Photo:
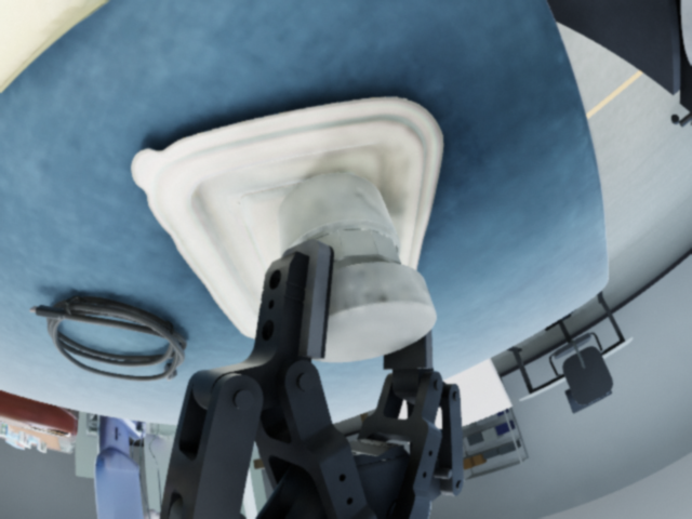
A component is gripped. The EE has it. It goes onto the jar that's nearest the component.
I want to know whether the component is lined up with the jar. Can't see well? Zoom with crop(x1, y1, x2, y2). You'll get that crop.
crop(240, 180, 460, 400)
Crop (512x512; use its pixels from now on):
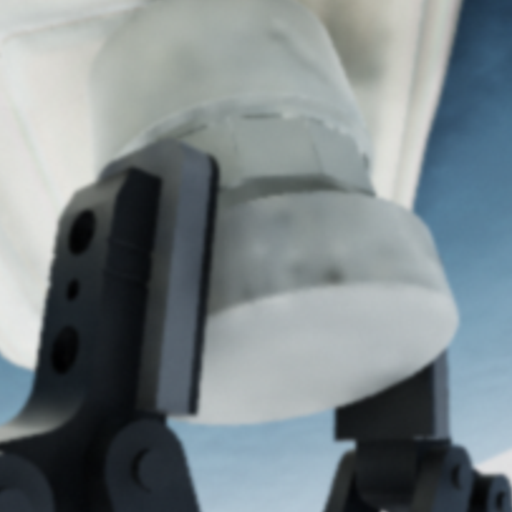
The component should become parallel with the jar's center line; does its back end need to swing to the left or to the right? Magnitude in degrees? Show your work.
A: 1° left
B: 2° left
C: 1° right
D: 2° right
Leading end at (277, 283)
10 mm back along its center line: (289, 336)
If it were straight, that would be at (291, 335)
The difference has a component of 2.1 px to the left
At about 6.17 px/mm, that's 2.1 / 6.17 = 0.3 mm
Its back end leans asin(0.3 / 10) = 2° that way, so its leading end points to the right
Answer: D
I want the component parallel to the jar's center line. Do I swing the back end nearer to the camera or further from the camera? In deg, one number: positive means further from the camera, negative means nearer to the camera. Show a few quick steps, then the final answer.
Leading end at (277, 283)
10 mm back along its center line: (289, 336)
If it were straight, that would be at (291, 335)
The difference has a component of 0.3 px further from the camera
At about 2.44 px/mm, that's 0.3 / 2.44 = 0.1 mm
Its back end leans asin(0.1 / 10) = 1° that way, so its leading end points nearer to the camera
Answer: -1
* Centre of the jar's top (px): (255, 259)
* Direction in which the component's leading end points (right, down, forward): [-0.18, -0.80, 0.57]
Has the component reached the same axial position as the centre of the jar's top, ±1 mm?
No
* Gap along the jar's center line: 5.2 mm
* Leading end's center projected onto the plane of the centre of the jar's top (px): (270, 257)
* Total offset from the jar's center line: 2.6 mm
